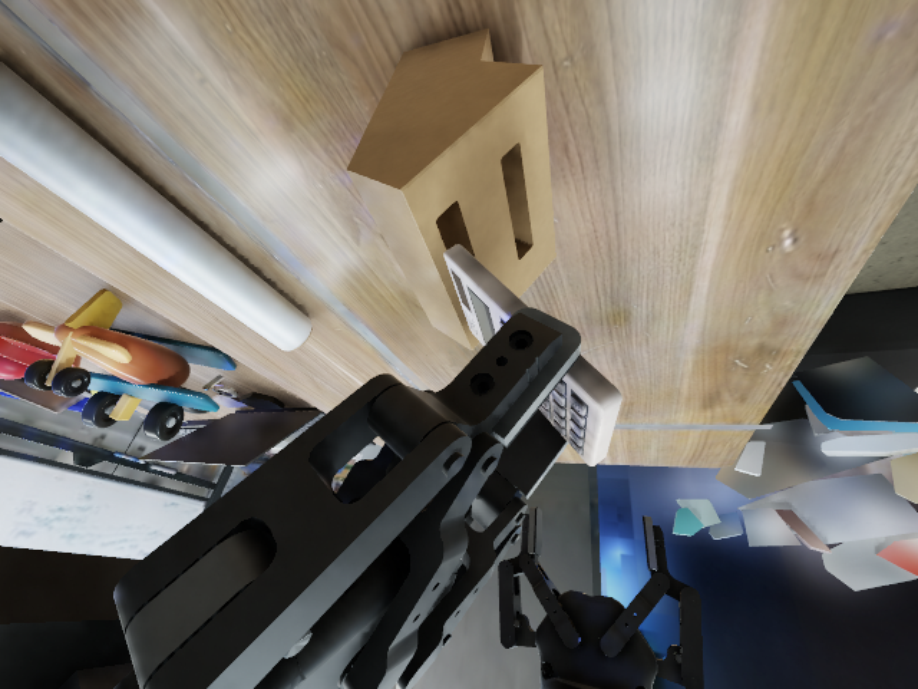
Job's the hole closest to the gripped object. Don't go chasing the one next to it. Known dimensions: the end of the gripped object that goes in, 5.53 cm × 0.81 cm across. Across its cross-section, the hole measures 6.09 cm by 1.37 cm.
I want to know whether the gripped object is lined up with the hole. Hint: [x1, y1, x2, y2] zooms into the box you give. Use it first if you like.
[390, 60, 830, 500]
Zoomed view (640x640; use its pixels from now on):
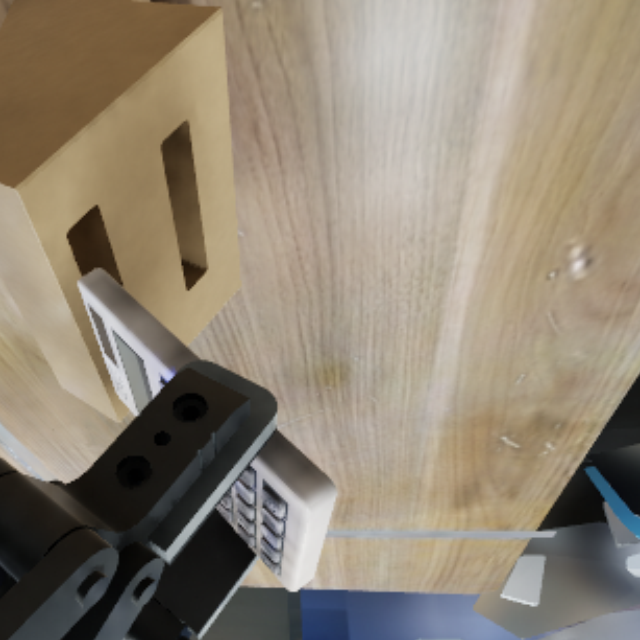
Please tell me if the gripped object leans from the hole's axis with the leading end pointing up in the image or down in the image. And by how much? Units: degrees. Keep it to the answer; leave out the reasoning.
up, 14.0°
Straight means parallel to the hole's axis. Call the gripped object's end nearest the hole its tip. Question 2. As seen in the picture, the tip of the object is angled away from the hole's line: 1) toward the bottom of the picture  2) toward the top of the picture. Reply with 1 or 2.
2
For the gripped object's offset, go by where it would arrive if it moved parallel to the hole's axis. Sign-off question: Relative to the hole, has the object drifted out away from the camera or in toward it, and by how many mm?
In toward the camera, 2.3 mm
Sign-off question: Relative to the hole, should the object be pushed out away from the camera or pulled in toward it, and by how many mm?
Out away from the camera, 2.3 mm
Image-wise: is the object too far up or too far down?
Too far down
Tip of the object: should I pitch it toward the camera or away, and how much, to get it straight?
Toward, 7.8°
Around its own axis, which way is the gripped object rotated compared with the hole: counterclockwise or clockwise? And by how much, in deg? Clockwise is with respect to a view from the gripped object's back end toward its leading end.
clockwise, 1.7°
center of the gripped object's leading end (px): (108, 337)
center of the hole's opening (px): (108, 296)
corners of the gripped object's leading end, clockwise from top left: (74, 277), (98, 263), (134, 382), (116, 394)
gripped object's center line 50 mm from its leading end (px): (208, 444)
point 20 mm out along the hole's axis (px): (156, 319)
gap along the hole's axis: 8.5 mm
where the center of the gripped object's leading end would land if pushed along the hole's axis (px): (89, 327)
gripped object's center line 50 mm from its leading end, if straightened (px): (245, 409)
